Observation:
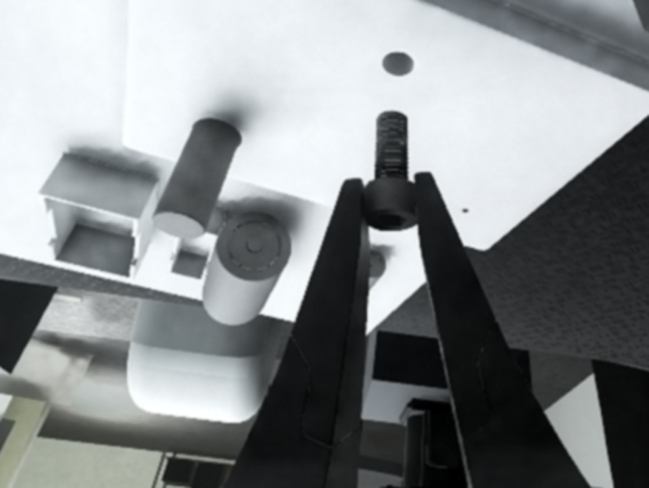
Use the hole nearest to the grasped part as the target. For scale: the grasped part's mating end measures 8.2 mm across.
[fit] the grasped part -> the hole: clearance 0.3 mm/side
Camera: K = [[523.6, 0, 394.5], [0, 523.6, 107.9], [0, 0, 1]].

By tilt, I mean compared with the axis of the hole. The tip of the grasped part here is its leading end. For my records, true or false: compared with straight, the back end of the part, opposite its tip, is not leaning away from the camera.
False

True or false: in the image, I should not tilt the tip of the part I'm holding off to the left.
True
